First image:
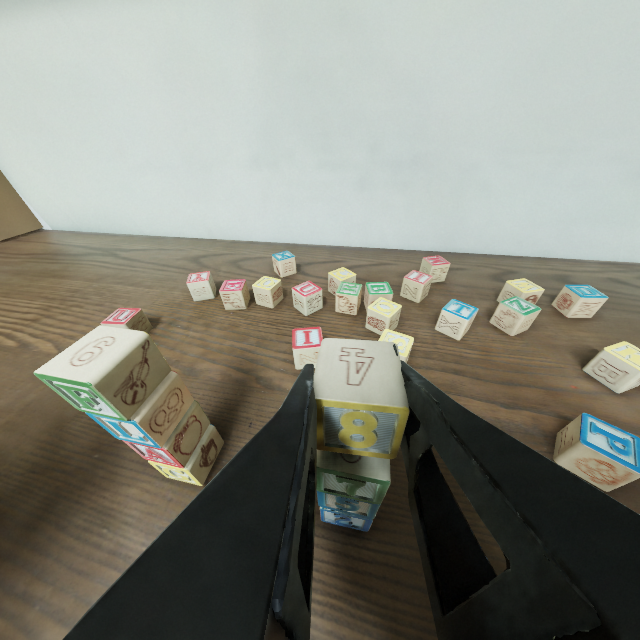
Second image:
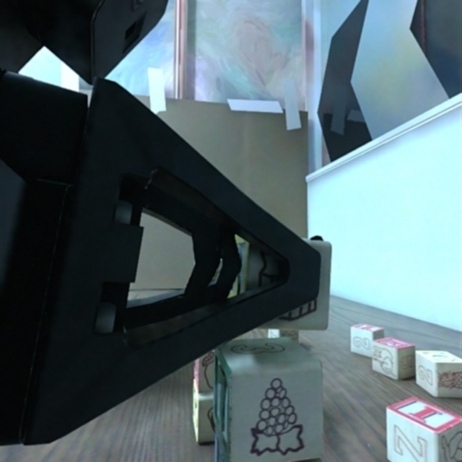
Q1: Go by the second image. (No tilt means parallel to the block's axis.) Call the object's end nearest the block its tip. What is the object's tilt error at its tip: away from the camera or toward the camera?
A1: The tip is off by 3° toward the camera.
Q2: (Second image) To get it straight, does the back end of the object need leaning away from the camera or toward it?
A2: Toward the camera
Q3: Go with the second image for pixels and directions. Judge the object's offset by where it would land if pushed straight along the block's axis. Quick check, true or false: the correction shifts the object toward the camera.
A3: True
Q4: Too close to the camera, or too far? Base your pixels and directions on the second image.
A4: Too far.
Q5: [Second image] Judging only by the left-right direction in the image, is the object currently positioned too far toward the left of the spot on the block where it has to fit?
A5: No
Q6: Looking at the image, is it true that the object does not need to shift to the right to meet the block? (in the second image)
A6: Yes
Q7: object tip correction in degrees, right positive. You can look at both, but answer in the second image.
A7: 4
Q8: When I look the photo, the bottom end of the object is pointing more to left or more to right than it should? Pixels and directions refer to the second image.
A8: left
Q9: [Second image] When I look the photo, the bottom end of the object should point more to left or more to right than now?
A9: right
